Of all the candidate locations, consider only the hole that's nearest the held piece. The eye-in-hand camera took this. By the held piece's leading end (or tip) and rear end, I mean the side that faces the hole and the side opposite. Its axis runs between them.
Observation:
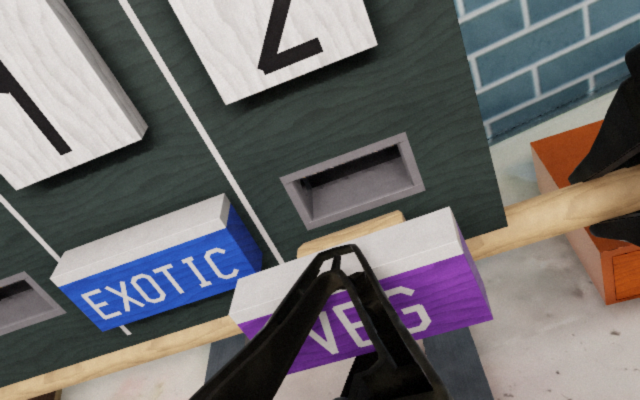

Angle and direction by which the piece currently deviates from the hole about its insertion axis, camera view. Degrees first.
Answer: 4.9° counterclockwise
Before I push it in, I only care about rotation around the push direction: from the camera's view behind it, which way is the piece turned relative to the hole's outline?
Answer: Counterclockwise
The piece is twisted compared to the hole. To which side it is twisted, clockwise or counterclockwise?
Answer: Counterclockwise
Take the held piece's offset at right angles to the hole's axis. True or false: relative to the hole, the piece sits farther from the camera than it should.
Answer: True
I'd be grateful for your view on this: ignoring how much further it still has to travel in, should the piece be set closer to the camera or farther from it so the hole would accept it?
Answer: closer
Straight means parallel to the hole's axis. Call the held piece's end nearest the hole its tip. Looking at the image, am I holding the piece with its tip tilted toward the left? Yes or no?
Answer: No
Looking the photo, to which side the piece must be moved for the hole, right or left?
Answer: Right
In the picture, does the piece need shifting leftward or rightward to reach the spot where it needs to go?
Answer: It needs shifting rightward.
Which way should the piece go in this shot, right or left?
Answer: It should go right.
